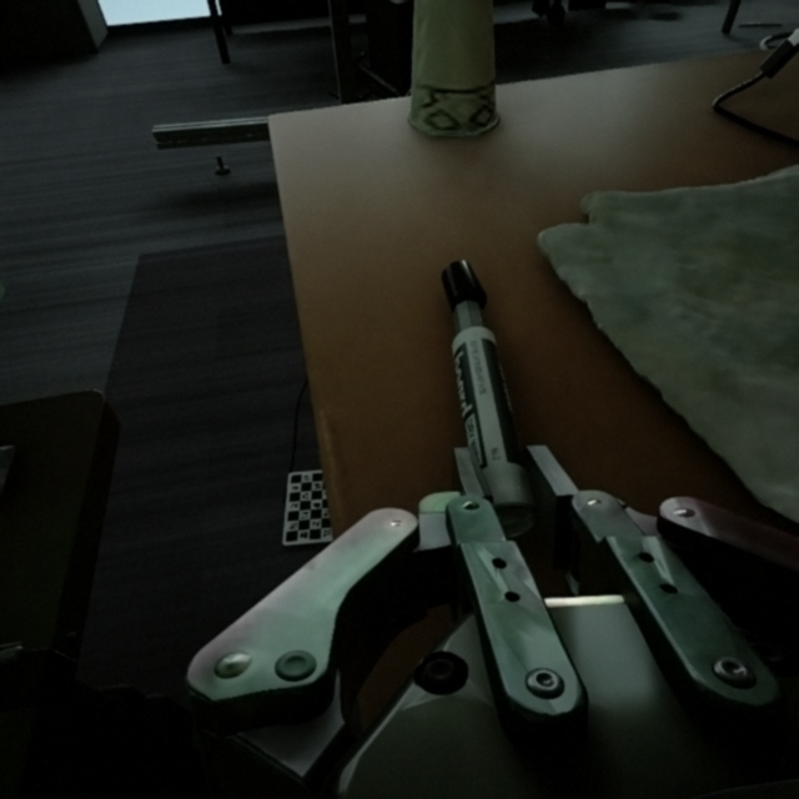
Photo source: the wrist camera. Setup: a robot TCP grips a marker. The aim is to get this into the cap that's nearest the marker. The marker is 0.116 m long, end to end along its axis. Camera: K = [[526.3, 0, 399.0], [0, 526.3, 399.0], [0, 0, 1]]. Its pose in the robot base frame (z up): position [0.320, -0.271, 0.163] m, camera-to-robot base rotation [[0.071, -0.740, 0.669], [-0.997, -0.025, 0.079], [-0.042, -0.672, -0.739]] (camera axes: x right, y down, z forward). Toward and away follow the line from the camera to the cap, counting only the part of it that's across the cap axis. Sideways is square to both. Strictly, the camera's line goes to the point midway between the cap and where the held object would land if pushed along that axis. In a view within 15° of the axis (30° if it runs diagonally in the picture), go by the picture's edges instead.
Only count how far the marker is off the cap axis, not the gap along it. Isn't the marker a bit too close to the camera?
No

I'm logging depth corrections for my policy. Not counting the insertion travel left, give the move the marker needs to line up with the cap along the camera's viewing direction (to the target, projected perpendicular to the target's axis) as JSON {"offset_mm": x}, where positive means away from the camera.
{"offset_mm": -1.2}

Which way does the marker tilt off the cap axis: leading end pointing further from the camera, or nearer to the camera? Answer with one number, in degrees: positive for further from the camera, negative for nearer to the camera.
9

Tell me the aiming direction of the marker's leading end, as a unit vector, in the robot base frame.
[0.99, 0.08, -0.11]

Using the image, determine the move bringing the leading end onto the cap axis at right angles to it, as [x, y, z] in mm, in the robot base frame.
[0.4, -1.6, 1.9]

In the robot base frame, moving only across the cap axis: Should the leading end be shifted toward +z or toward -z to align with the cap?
+z
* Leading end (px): (467, 312)
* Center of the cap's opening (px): (469, 304)
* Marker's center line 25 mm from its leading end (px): (473, 344)
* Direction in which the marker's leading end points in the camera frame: [-0.01, -0.66, 0.75]
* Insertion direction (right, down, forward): [-0.17, -0.72, 0.67]
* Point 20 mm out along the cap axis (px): (480, 331)
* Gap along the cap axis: 3.7 mm
